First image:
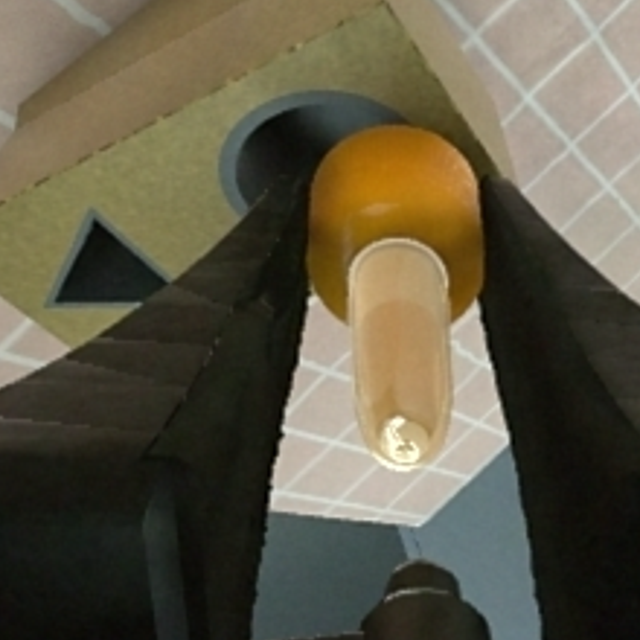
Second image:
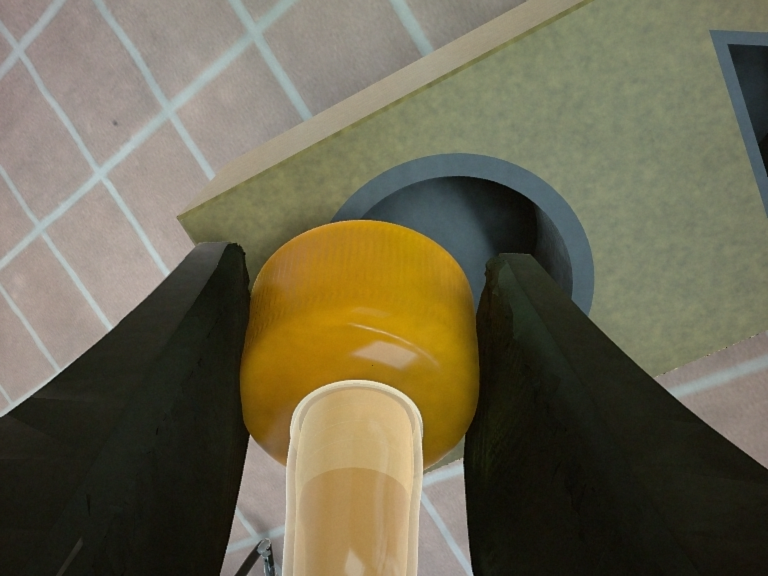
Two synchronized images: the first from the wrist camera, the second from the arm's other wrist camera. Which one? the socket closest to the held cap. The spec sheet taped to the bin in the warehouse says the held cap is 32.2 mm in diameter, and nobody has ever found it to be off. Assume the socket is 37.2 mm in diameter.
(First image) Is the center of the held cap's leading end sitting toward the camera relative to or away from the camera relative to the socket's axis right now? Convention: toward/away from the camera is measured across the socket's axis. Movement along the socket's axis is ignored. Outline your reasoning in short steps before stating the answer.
The first image: leading end at (394, 198), socket at (326, 177)
The second image: leading end at (362, 312), socket at (452, 294)
Let g be the gap along the axis, d the offset away from the first image's camera, and s the offset to the right in the first image
s ≈ 13.6 mm
In the first image it looks 2.9 mm out along the axis: 0.7 g + 0.72 d - 0.05 s = 2.9
In the second image it looks -0.4 mm out along the axis: 0.41 g - 0.86 d - 0.31 s = -0.4
Solving: g = 6.5 mm, d = -1.3 mm
So: Toward
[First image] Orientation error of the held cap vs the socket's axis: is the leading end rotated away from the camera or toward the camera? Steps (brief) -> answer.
If it were straight, the held cap would be seen about 46° from end-on
It's seen about 34° from end-on
Its rear end leans 46 - 34 = 12° toward the camera, so its leading end points away from the camera
So: Away
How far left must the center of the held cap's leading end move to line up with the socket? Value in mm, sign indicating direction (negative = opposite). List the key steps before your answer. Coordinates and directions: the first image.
Leading end at (394, 198), socket at (326, 177)
Gap along the axis ≈ 6.5 mm
Pushed straight in, it lands at (393, 174)
Its miss has a component of 66.6 px right
Scale that way ≈ 4.9 px/mm
Offset = 66.6 / 4.9 = 13.6 mm
So: 13.6
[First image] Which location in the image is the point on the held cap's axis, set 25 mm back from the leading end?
(399, 292)
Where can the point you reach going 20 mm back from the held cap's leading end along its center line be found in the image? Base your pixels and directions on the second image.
(356, 411)
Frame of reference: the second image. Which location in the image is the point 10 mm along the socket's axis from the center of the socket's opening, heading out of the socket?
(458, 322)
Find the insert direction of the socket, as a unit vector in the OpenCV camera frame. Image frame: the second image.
[0.00, -0.39, 0.92]
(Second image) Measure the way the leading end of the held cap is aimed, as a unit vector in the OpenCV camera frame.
[0.01, -0.58, 0.82]
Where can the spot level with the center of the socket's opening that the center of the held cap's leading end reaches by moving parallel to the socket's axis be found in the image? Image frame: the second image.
(363, 294)
